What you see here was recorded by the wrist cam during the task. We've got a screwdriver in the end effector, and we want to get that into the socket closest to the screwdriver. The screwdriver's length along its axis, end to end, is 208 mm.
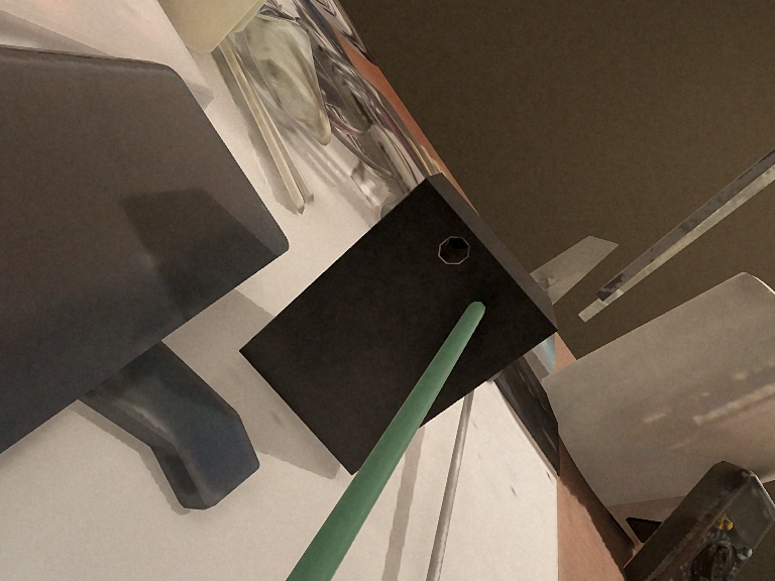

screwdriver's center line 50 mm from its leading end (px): [418, 404]
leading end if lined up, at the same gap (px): [452, 253]
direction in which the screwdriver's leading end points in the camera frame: [0.39, -0.36, 0.85]
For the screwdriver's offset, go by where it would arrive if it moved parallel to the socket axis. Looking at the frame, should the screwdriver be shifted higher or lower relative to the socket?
Higher
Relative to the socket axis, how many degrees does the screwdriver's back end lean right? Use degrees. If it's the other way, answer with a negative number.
-9.6
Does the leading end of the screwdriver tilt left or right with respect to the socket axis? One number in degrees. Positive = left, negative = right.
-9.6
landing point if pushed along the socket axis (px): [477, 305]
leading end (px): [476, 309]
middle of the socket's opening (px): [454, 250]
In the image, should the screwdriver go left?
Yes
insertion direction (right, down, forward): [0.23, -0.26, 0.94]
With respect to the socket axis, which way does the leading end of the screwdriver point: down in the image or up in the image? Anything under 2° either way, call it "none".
up
